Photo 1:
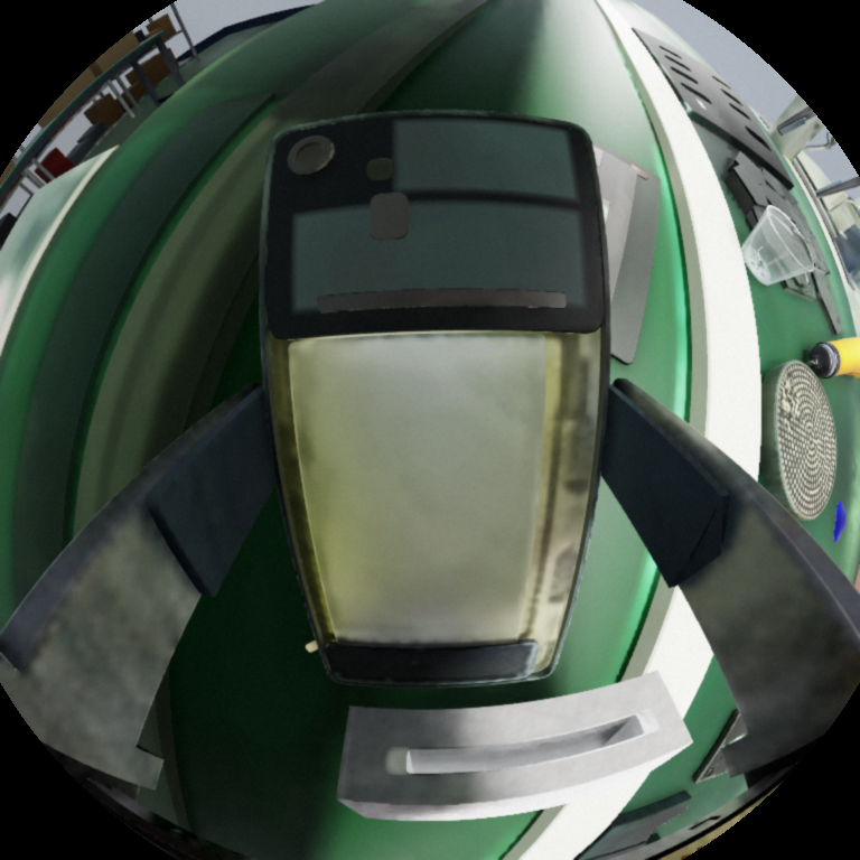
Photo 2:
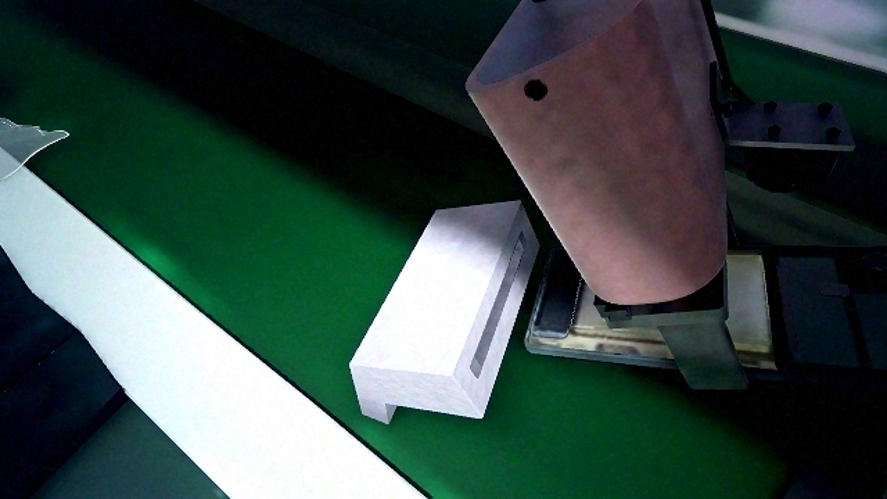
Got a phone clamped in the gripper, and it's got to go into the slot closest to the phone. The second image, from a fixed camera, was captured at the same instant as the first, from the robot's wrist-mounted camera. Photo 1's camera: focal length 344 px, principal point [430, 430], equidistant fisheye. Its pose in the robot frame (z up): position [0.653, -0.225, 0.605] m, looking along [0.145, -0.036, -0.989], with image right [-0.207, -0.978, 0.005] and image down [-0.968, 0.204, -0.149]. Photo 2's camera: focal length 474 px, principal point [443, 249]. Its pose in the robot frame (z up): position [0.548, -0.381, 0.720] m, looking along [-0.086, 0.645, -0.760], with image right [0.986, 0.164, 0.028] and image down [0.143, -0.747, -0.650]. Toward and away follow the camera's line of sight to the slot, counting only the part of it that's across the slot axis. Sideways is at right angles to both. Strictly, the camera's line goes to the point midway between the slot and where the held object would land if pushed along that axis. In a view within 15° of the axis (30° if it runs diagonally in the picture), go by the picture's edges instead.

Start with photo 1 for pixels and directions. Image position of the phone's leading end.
[442, 680]
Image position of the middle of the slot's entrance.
[533, 752]
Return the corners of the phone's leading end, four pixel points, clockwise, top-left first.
[338, 667], [543, 662], [549, 678], [334, 684]
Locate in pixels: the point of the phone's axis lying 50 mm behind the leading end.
[441, 572]
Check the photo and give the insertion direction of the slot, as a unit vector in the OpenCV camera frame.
[0.00, 0.94, 0.34]
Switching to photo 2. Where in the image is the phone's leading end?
[539, 294]
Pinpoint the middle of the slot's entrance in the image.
[501, 297]
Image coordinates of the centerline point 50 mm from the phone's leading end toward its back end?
[631, 299]
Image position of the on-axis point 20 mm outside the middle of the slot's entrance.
[539, 297]
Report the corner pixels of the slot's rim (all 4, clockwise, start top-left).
[518, 238], [523, 249], [481, 367], [474, 356]
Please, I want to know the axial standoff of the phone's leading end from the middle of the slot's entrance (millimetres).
3.6 mm
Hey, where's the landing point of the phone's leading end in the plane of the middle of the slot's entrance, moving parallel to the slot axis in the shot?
[533, 294]
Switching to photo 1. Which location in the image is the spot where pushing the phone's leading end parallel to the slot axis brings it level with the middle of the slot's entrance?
[441, 684]
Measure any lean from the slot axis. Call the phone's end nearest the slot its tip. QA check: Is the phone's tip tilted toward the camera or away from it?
The tip is tilted 5° toward the camera.
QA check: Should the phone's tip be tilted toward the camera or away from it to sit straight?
The tip should be tilted 5° away from the camera.
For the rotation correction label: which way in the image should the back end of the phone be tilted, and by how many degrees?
Right, 3°
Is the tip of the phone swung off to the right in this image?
Yes.
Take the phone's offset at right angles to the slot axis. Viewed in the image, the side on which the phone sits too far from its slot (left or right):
Left
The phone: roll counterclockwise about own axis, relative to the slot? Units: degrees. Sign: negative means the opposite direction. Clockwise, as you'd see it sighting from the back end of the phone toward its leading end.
0
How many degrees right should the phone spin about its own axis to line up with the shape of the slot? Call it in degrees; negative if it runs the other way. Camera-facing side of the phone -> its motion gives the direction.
0
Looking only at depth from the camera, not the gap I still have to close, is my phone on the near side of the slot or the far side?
It's on the far side.
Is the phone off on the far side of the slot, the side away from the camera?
Yes
